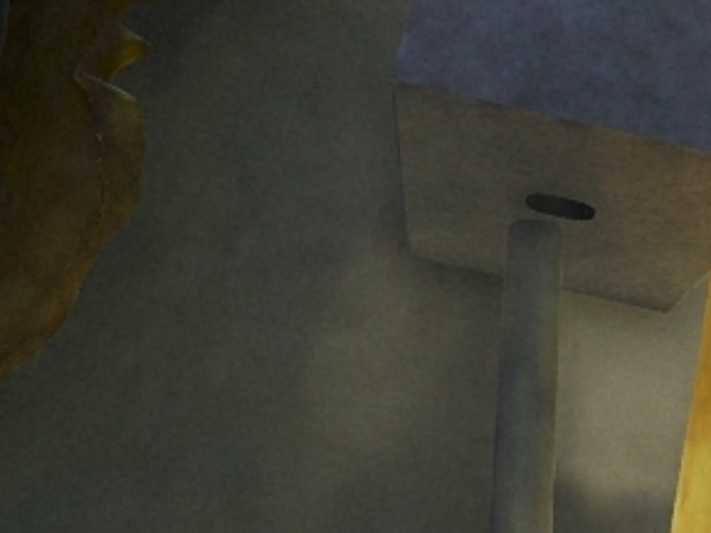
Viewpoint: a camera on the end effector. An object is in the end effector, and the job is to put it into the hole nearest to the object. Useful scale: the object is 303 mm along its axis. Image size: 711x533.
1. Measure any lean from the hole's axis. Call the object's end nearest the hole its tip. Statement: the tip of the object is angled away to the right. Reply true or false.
false
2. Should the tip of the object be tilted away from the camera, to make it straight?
No
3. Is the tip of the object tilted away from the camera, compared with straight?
Yes
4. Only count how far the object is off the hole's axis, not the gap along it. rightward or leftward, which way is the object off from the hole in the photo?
leftward
